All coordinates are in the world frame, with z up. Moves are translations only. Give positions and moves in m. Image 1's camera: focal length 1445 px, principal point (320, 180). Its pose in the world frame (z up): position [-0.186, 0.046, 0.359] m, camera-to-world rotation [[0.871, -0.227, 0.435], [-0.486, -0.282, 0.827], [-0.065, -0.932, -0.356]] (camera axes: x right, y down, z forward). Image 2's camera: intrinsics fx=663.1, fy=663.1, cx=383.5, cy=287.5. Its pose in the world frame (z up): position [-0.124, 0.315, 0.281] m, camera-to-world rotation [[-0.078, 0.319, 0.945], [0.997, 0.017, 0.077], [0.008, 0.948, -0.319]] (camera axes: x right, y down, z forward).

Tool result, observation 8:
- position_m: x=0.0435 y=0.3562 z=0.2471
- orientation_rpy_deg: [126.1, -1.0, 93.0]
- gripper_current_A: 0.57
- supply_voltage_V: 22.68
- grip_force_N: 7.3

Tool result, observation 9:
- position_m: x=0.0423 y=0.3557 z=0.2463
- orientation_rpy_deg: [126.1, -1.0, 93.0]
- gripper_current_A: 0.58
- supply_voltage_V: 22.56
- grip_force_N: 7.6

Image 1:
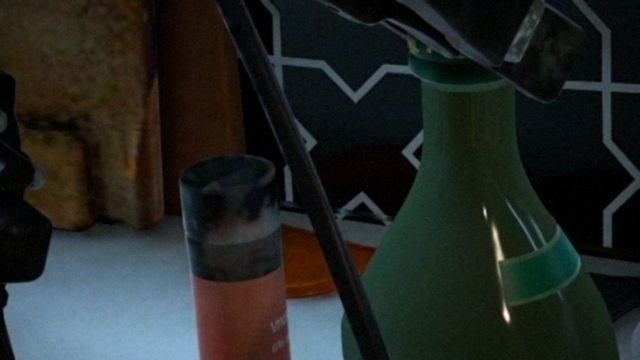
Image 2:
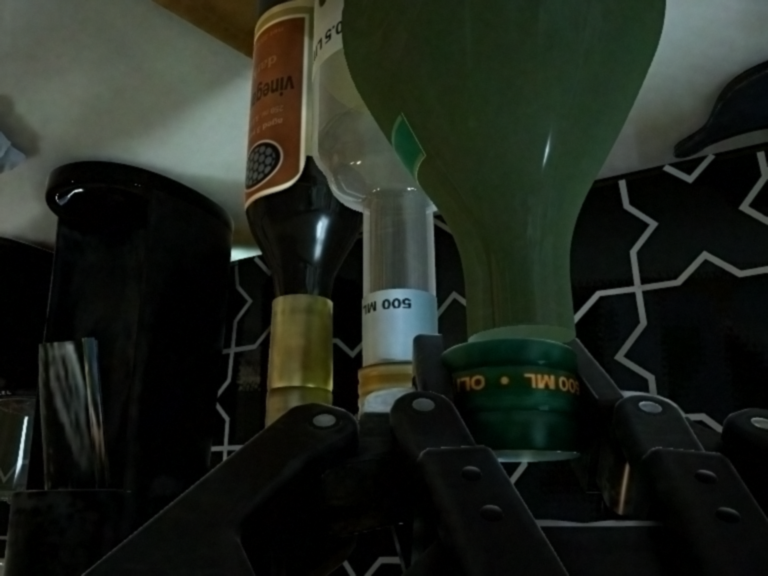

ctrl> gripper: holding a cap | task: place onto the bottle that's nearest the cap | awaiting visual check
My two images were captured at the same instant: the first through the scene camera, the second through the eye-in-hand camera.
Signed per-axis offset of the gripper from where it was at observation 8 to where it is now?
x=-0.0012 y=-0.0005 z=-0.0008
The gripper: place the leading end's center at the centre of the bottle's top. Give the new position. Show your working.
Now at x=0.0423 y=0.3557 z=0.2463
Move by x=0.0033 y=0.0046 z=-0.0043
x: 0.0423 + 0.0033 = 0.0456
y: 0.3557 + 0.0046 = 0.3603
z: 0.2463 - 0.0043 = 0.2420
Answer: x=0.0456 y=0.3603 z=0.2420
